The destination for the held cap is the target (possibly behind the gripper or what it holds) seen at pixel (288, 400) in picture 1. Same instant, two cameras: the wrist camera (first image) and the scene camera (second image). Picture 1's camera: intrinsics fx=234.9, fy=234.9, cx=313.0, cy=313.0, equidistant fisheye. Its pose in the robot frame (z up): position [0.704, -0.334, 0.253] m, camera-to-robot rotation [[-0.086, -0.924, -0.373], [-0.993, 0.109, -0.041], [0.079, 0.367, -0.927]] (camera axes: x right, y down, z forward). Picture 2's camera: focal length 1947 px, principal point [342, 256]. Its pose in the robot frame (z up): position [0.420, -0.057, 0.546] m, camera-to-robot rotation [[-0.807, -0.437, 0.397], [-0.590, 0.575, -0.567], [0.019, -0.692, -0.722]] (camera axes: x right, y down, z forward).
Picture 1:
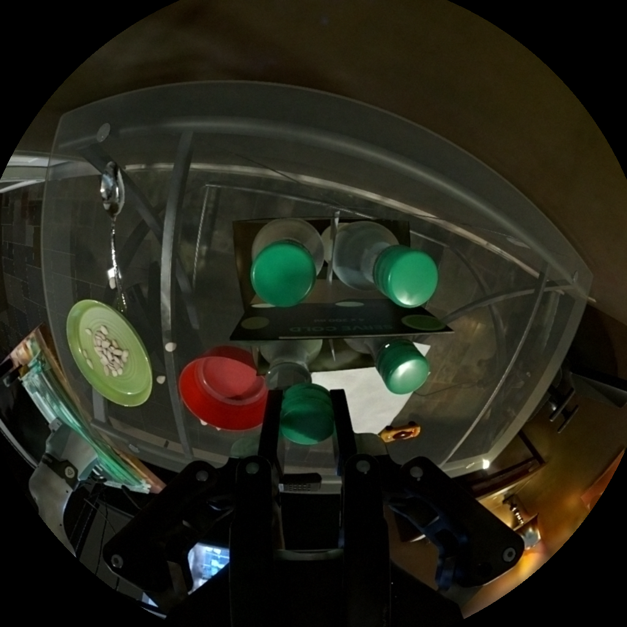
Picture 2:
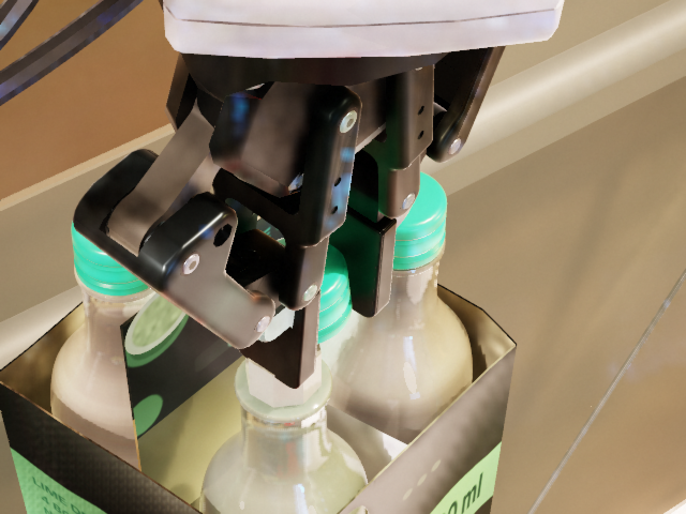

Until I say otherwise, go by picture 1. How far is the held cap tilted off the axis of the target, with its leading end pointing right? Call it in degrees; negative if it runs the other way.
4
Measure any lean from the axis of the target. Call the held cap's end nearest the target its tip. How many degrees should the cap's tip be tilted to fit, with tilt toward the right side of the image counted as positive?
-4°
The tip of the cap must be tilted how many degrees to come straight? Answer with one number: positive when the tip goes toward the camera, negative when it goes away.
+4°
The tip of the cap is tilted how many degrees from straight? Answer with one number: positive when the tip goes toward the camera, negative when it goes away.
-4°
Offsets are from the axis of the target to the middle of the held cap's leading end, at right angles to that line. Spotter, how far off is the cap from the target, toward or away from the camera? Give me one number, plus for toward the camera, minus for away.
+1.6 mm
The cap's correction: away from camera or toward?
Away from the camera.
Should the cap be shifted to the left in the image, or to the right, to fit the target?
It should be shifted to the left.
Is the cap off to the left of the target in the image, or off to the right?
It's off to the right.
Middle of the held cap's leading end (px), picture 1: [307, 403]
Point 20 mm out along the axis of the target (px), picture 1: [287, 430]
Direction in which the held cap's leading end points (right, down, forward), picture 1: [-0.01, -0.30, 0.95]
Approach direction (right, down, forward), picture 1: [-0.08, -0.37, 0.93]
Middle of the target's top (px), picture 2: [282, 345]
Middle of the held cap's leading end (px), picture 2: [303, 310]
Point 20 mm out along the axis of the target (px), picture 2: [282, 293]
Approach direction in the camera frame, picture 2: [-0.02, 0.69, 0.72]
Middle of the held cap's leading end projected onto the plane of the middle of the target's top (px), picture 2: [303, 322]
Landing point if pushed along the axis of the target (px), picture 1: [307, 397]
